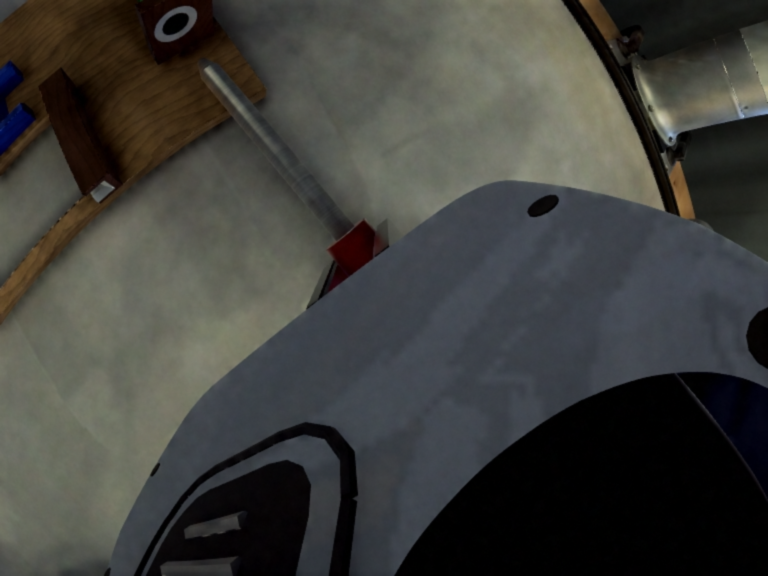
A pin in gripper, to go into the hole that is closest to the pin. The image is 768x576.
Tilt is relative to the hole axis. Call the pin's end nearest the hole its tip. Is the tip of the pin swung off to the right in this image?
No.
